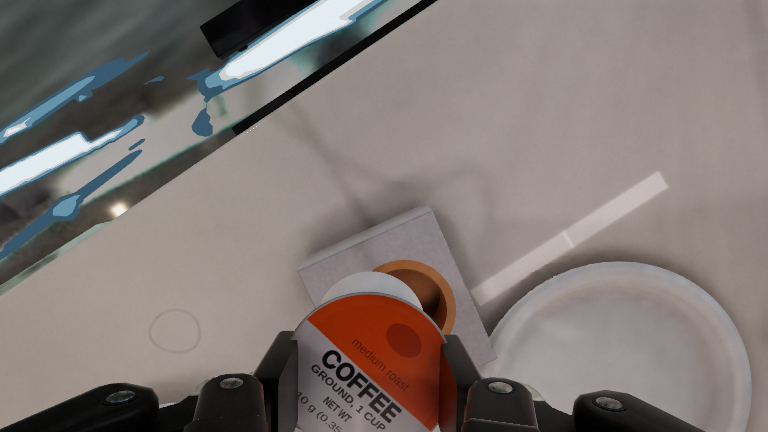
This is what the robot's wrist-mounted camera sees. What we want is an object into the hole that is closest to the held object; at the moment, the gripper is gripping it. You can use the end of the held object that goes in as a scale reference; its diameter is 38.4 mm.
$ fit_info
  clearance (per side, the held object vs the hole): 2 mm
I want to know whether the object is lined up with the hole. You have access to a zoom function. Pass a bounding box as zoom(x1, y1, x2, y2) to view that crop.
zoom(210, 160, 470, 420)
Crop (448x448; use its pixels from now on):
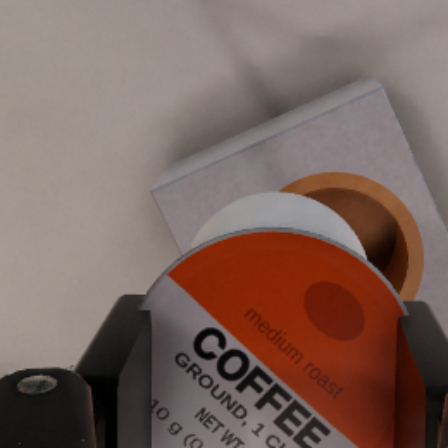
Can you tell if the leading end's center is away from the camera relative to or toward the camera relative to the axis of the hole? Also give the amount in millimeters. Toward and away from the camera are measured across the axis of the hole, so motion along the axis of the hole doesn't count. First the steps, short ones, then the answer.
Leading end at [276, 283], hole at [334, 260]
Gap along the axis ≈ 68.7 mm
Pushed straight in, it lands at [280, 204]
Its miss has a component of 60.1 px toward the camera
Scale that way ≈ 3.42 px/mm
Offset = 60.1 / 3.42 = 17.6 mm
Answer: Toward, 17.6 mm
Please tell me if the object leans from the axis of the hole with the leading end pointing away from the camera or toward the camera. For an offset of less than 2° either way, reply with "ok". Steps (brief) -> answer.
Leading end at [276, 283]
30 mm back along its center line: [274, 337]
If it were straight, that would be at [273, 340]
The difference has a component of 3.0 px toward the camera
At about 5.67 px/mm, that's 3.0 / 5.67 = 0.5 mm
Its tail end leans asin(0.5 / 30) = 1° that way, so its leading end points away from the camera
Answer: ok
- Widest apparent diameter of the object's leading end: 187 px
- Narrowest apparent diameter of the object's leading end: 181 px
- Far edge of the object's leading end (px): [283, 373]
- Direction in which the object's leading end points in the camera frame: [-0.01, -0.09, 1.00]
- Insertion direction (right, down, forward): [-0.01, -0.11, 0.99]
